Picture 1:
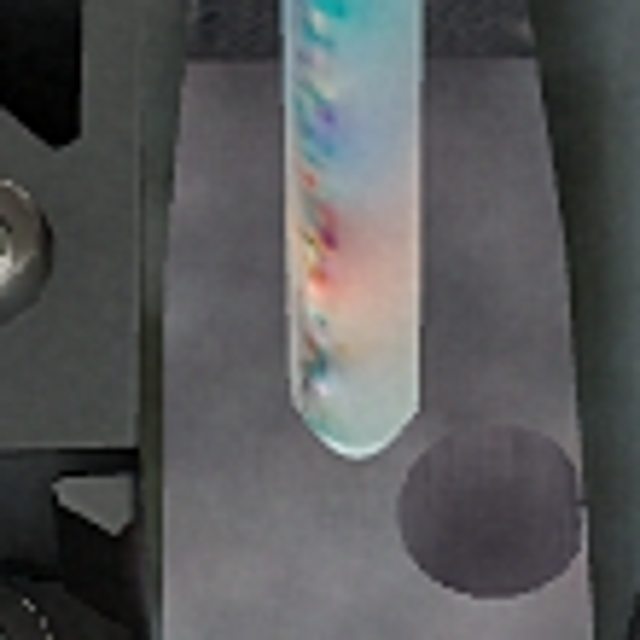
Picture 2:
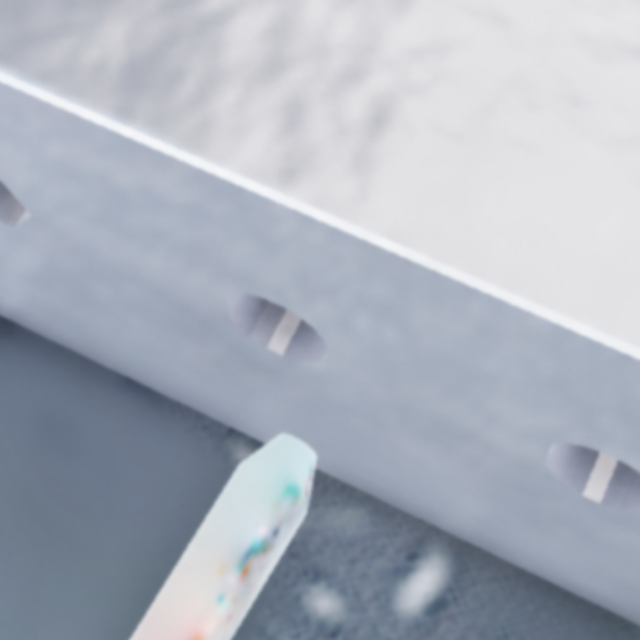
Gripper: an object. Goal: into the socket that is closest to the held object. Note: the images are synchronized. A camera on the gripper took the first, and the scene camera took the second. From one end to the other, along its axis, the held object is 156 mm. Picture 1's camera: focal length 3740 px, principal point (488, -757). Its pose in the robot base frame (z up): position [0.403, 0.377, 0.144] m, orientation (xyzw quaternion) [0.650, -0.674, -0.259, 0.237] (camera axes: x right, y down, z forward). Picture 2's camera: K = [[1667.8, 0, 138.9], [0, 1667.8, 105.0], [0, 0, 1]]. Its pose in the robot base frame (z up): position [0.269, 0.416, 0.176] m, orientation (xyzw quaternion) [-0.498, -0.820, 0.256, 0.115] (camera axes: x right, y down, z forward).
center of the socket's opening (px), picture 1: (494, 510)
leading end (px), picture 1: (358, 423)
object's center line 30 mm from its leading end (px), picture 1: (355, 118)
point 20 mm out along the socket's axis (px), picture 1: (479, 310)
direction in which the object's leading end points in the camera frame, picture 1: [-0.02, 0.72, 0.69]
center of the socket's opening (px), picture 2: (274, 327)
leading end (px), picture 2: (297, 447)
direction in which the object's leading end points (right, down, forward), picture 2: [0.53, -0.71, 0.46]
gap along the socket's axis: 9.8 mm
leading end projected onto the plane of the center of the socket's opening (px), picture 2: (343, 357)
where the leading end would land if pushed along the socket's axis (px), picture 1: (369, 517)

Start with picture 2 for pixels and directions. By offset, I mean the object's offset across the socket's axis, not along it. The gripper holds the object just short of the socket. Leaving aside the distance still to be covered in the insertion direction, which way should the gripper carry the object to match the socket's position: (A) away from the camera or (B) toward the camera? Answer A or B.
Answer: A

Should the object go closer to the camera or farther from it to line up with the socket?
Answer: Farther

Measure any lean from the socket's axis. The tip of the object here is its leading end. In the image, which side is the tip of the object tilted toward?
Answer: Right

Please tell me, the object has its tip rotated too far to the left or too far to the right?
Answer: Too far to the right.

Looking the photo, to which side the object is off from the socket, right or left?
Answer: Right

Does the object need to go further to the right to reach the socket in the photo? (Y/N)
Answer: N

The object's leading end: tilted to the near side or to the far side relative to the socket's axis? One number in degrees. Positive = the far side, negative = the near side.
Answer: 2

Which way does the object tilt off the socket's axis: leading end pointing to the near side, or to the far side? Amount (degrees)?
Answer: far side, 2°
